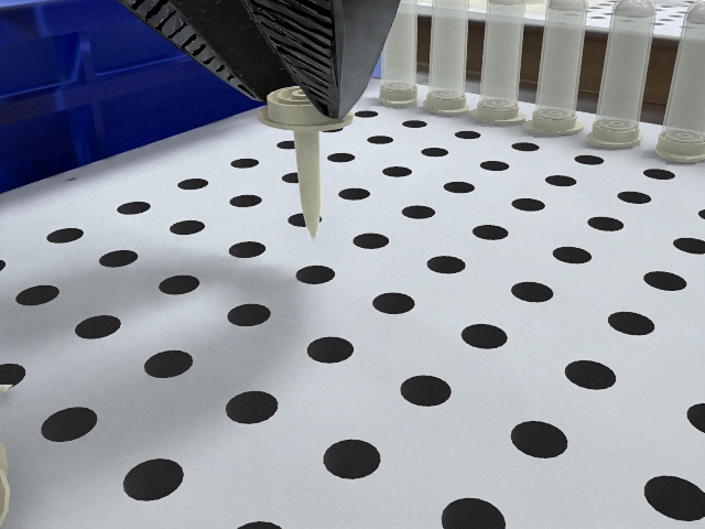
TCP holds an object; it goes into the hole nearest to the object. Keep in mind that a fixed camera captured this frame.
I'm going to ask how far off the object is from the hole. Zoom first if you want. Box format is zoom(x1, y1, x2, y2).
zoom(220, 130, 450, 360)
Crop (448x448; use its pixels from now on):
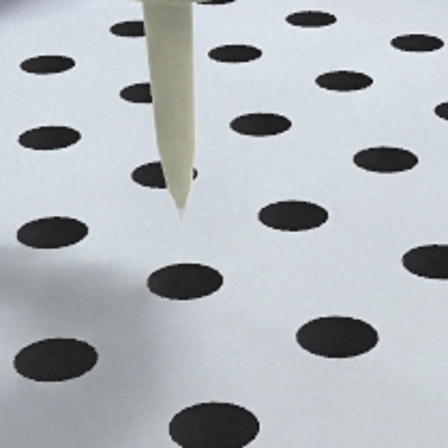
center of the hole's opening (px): [185, 281]
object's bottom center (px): [182, 221]
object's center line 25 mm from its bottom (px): [169, 37]
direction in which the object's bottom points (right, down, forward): [0.04, 0.88, 0.48]
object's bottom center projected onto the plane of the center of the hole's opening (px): [184, 282]
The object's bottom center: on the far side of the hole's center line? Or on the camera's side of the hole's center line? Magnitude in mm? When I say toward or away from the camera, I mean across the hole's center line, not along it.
0 mm
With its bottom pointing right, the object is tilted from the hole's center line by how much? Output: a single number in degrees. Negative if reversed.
1
